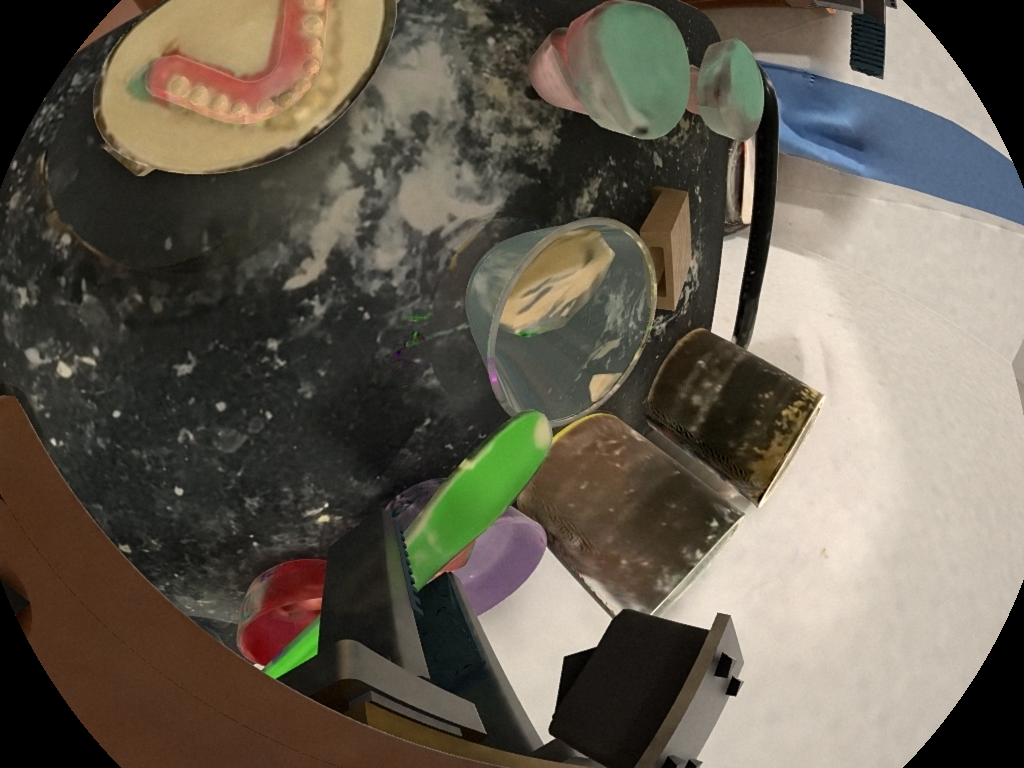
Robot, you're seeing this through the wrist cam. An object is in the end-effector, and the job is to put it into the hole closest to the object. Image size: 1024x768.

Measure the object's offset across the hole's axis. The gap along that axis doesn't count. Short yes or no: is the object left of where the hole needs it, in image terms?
Yes
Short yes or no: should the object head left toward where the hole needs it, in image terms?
No
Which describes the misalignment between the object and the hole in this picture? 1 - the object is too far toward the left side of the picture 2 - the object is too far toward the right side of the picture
1
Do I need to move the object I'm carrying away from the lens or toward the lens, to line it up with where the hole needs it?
I need to move it away from the lens.
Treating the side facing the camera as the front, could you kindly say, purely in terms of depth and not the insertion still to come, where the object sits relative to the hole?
In front of it
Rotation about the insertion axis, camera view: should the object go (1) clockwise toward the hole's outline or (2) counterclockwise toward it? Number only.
1
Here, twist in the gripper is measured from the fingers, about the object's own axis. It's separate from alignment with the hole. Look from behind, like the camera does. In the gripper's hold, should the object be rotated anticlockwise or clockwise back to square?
It should be rotated anticlockwise by 13 degrees.
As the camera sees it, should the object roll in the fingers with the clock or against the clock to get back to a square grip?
against the clock
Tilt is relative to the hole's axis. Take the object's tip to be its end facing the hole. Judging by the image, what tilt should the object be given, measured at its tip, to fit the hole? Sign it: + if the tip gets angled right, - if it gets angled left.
-11°
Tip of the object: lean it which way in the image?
Left
